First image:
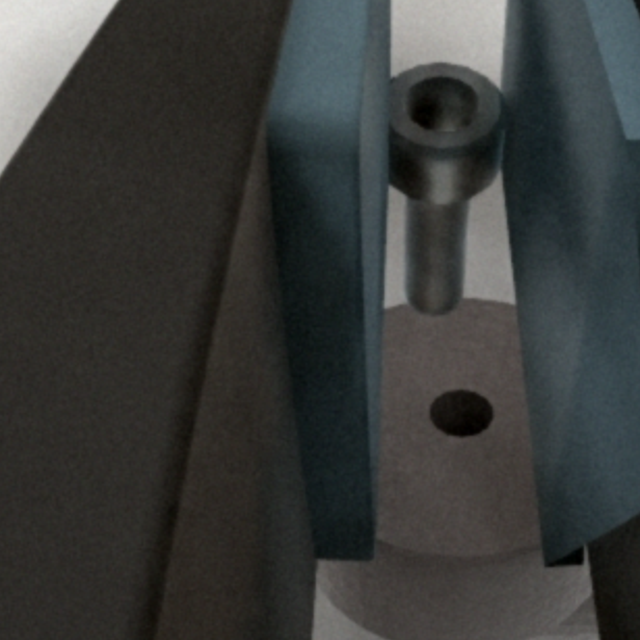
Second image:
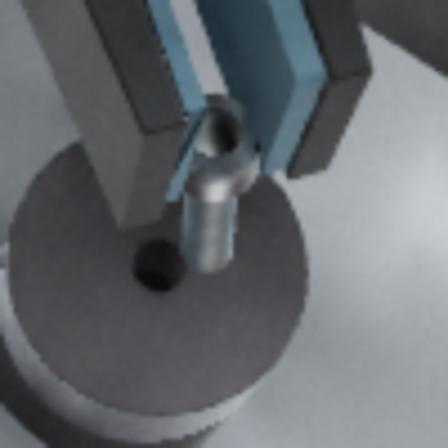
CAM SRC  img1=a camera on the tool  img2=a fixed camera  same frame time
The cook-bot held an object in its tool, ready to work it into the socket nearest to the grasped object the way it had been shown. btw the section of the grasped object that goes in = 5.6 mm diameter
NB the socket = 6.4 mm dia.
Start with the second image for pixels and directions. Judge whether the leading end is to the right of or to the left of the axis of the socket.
right

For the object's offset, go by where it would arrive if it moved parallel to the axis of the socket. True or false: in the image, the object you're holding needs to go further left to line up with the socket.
True

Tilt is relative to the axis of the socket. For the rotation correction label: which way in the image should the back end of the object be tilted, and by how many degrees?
Right, 5.4°

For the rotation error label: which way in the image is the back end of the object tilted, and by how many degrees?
Left, 5.4°

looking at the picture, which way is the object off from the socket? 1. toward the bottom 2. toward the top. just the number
1

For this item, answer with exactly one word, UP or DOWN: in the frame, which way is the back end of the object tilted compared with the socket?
UP

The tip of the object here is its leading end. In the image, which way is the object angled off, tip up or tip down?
Tip down
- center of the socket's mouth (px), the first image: (461, 412)
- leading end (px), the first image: (433, 293)
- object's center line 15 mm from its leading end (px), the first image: (437, 195)
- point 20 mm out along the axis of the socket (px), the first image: (468, 266)
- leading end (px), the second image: (206, 252)
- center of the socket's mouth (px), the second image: (159, 265)
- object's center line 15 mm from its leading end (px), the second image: (211, 185)
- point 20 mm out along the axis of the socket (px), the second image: (179, 223)
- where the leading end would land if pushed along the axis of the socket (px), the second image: (191, 280)
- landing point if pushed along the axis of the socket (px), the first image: (431, 392)
